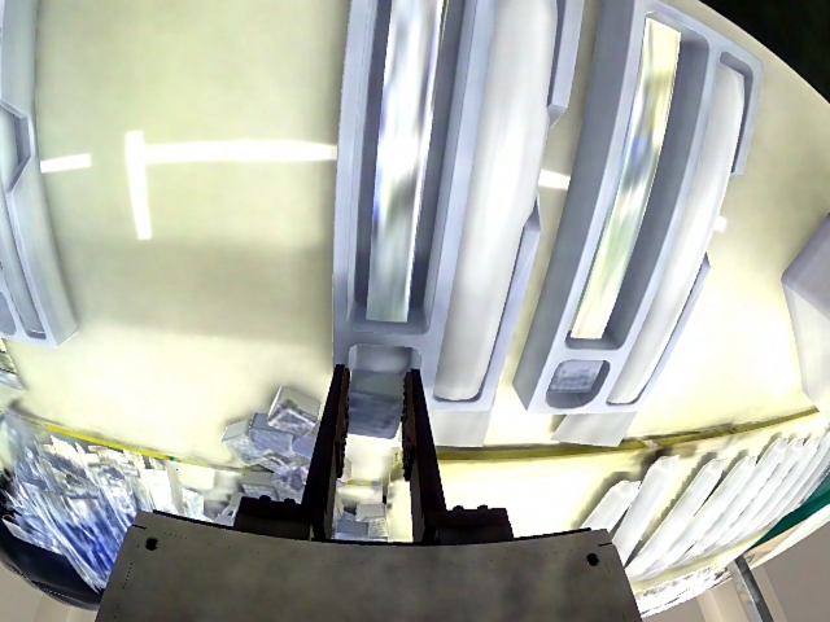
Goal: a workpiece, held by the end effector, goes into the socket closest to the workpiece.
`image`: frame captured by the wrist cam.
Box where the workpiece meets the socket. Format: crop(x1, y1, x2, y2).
crop(320, 300, 480, 460)
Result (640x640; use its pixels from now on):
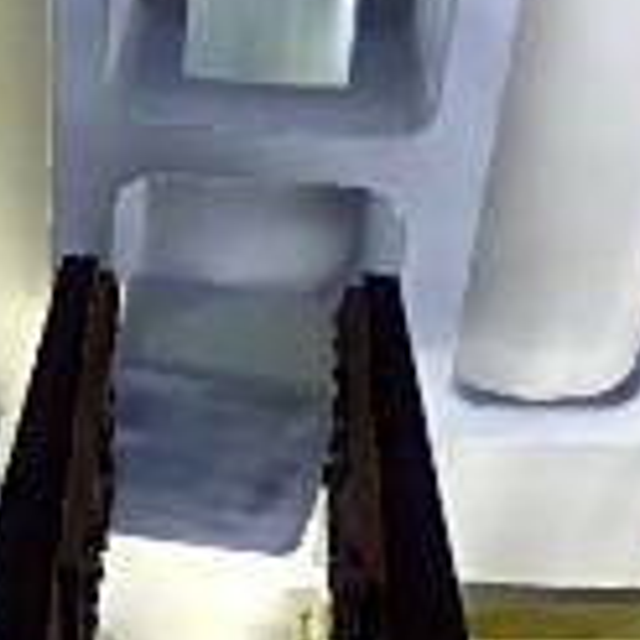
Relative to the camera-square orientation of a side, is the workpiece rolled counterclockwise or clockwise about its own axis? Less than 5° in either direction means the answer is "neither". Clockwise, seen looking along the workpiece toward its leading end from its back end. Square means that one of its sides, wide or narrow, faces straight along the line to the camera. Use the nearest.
clockwise
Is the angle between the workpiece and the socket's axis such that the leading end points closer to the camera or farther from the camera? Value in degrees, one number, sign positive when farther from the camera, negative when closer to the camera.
-3
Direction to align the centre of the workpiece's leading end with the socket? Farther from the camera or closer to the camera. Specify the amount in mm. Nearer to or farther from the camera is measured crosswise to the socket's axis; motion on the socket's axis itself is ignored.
2.0 mm closer
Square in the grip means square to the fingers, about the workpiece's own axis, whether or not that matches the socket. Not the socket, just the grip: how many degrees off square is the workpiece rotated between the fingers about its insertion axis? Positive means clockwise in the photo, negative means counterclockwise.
7°
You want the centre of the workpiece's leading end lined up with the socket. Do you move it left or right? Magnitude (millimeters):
4.3 mm right
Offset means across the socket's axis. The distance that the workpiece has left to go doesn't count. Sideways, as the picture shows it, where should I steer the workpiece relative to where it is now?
Further right
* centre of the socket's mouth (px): (253, 290)
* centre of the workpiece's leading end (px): (216, 368)
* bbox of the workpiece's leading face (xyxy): [95, 260, 350, 461]
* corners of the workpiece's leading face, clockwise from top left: (126, 260), (350, 296), (297, 461), (95, 432)
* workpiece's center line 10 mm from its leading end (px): (213, 426)
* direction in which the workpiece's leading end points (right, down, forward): [-0.04, -0.56, 0.83]
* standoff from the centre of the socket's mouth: 13.1 mm
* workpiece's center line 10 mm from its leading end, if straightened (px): (213, 424)
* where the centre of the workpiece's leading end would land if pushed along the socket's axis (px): (220, 300)
